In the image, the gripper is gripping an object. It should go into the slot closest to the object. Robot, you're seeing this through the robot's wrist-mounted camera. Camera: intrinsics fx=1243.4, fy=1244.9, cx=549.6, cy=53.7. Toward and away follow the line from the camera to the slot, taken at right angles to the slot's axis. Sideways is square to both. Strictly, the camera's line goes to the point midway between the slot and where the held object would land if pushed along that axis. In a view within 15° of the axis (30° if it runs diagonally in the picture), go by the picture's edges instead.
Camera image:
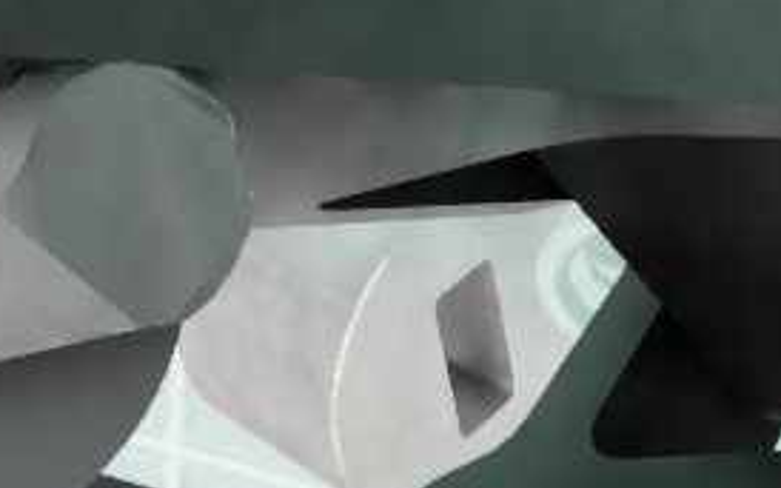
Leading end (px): (556, 286)
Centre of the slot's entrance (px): (476, 350)
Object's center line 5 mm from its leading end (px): (590, 280)
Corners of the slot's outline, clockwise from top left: (432, 299), (491, 255), (516, 395), (462, 442)
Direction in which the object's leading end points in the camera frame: [-0.75, 0.24, 0.61]
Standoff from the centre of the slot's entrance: 12.1 mm
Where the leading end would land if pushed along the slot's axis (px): (480, 253)
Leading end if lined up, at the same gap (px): (551, 386)

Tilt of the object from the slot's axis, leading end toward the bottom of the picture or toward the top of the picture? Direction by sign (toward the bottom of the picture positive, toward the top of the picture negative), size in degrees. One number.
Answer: 23.5

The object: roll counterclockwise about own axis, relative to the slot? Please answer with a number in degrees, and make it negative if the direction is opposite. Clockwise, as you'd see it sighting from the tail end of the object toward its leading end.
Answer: -0.1

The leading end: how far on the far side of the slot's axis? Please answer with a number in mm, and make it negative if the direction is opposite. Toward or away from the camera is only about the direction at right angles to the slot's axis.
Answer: -7.0

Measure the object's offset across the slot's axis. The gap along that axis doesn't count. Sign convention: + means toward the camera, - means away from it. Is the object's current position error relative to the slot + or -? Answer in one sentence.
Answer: The error is +.
